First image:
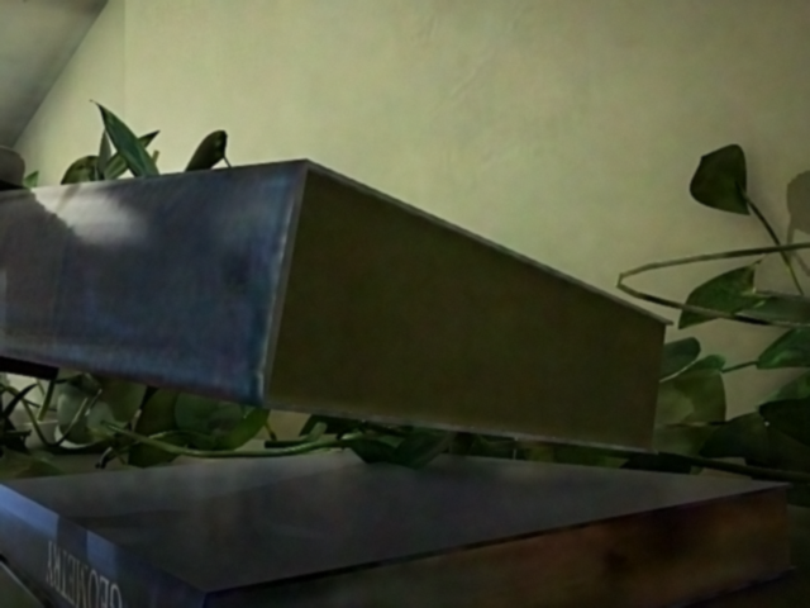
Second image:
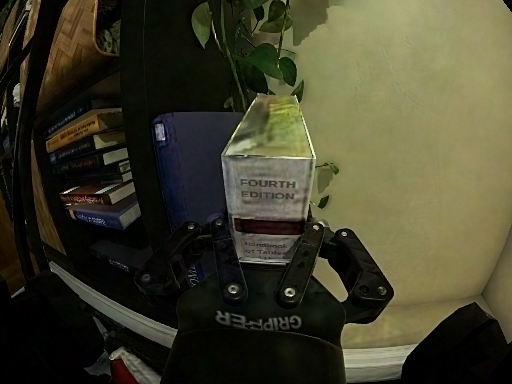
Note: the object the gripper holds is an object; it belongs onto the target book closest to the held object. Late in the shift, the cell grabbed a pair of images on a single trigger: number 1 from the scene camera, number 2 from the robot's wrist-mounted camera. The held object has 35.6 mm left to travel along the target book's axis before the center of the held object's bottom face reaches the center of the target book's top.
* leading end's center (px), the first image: [263, 392]
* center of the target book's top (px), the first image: [337, 482]
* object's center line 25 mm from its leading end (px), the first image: [274, 327]
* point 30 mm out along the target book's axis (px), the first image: [335, 404]
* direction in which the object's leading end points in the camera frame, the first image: [-0.15, 0.98, -0.11]
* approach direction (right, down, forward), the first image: [0.03, 0.99, -0.10]
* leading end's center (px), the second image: [251, 206]
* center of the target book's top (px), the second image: [232, 206]
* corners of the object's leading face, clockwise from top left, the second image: [258, 93], [259, 221], [244, 321], [220, 152]
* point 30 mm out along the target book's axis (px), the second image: [253, 207]
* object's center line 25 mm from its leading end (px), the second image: [271, 207]
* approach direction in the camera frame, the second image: [-0.96, -0.02, 0.28]
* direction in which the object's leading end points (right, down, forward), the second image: [-0.99, -0.05, 0.10]
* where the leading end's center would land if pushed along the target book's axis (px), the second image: [224, 205]
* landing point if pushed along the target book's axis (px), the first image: [265, 486]
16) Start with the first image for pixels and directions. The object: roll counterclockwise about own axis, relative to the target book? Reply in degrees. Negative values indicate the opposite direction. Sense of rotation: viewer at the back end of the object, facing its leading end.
15
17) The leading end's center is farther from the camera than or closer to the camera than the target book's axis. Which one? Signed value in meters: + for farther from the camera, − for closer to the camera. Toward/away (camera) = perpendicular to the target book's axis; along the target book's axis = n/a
-0.0007
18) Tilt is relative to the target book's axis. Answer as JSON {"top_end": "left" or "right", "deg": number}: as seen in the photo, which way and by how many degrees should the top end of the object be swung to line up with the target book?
{"top_end": "left", "deg": 11}
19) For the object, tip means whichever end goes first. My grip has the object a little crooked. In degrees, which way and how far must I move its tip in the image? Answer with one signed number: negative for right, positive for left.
-11°
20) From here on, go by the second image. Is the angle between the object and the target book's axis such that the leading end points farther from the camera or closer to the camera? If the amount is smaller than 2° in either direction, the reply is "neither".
closer
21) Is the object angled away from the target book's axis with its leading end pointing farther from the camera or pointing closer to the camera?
closer
